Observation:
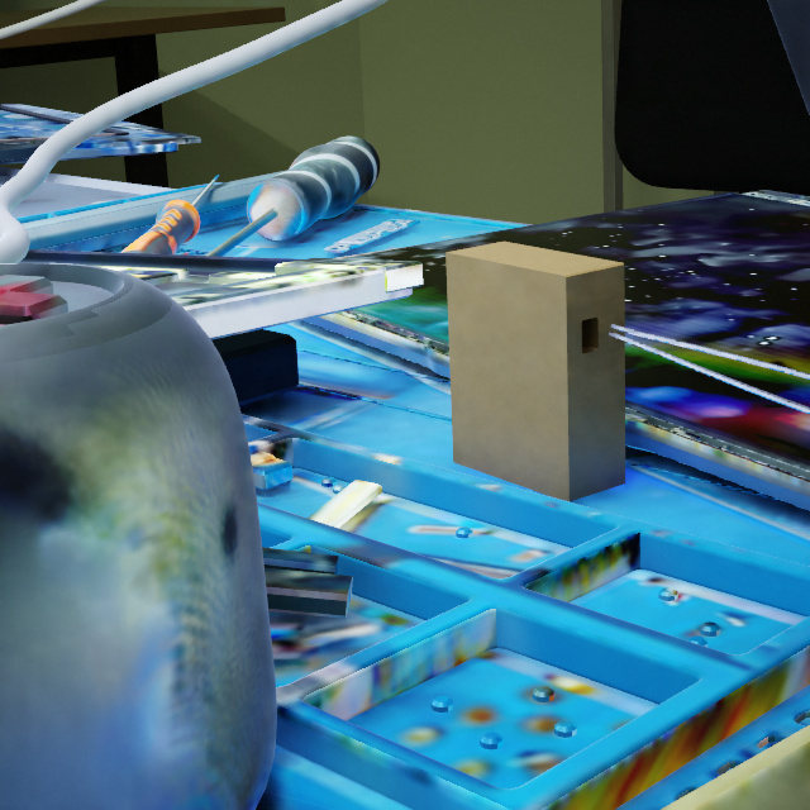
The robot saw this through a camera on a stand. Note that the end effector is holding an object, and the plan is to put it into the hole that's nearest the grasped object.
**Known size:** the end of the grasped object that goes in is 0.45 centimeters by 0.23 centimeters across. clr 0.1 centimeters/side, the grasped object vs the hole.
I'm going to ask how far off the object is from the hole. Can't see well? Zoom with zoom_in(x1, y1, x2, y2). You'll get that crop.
zoom_in(570, 270, 750, 450)
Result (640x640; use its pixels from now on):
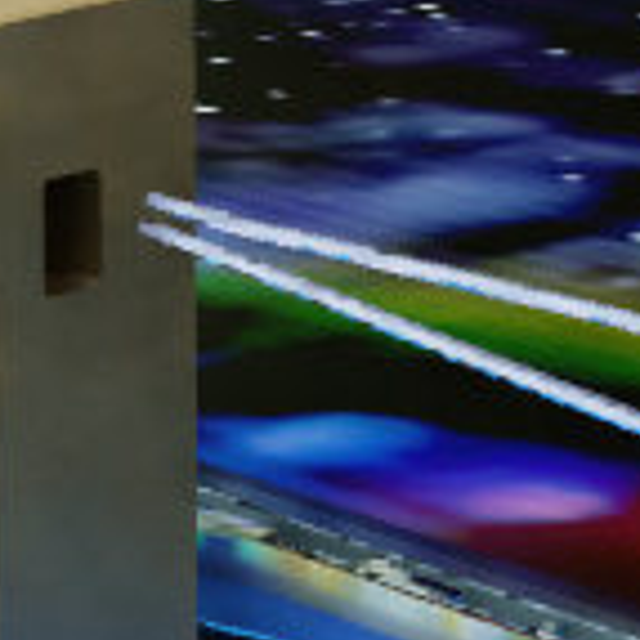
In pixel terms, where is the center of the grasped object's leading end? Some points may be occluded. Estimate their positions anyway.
(146,214)
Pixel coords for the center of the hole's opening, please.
(72,233)
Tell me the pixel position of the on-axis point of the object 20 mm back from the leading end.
(455,312)
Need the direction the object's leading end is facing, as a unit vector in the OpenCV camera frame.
[-0.69, -0.28, 0.67]
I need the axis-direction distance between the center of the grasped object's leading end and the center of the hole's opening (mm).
3.6
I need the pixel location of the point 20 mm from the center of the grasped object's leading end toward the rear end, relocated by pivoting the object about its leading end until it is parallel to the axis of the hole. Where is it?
(432,278)
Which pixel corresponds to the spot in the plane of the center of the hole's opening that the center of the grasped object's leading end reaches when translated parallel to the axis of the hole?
(97,203)
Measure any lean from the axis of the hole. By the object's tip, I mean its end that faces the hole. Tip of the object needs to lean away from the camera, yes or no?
Yes
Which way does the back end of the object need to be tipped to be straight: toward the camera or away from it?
The back end needs to be tipped toward the camera.
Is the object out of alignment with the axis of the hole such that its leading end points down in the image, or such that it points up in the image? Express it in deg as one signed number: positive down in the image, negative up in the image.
-3.9
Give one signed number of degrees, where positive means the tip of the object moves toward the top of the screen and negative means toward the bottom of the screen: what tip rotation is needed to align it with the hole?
-3.9
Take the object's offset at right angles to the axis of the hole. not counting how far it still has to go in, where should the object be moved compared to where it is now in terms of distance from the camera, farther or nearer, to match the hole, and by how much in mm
nearer, 1.3 mm
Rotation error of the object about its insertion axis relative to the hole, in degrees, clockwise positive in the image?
+21.1
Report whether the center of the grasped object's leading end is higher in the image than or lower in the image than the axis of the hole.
Higher
